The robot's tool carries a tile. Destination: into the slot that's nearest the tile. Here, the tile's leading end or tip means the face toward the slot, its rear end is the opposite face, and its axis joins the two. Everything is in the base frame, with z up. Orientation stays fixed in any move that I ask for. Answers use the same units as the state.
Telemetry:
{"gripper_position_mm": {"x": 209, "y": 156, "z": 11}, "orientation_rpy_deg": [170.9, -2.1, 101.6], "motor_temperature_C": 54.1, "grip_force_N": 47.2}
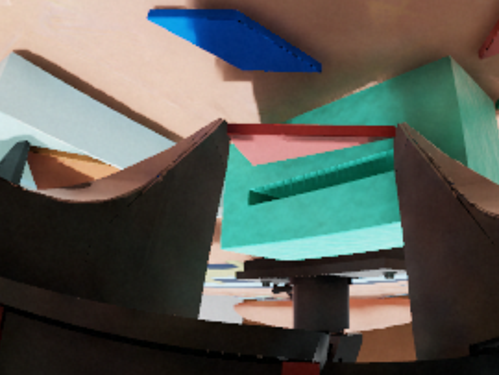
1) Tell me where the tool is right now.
{"x": 209, "y": 156, "z": 11}
